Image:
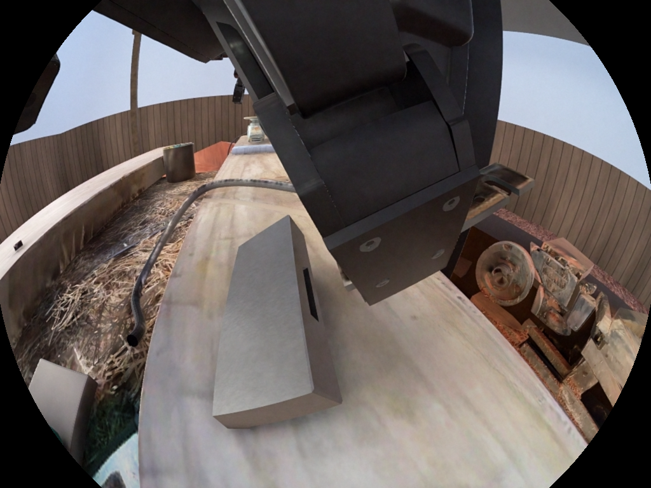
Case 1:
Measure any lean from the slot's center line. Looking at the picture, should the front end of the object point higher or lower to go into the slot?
lower

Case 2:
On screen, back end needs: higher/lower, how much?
Higher, 3°

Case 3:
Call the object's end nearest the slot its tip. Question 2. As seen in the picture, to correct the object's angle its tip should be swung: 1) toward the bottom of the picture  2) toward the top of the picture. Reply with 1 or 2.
1

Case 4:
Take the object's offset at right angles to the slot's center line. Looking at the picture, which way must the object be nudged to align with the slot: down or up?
Down

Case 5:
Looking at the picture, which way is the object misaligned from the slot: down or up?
Up

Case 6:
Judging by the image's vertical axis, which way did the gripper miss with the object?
Up
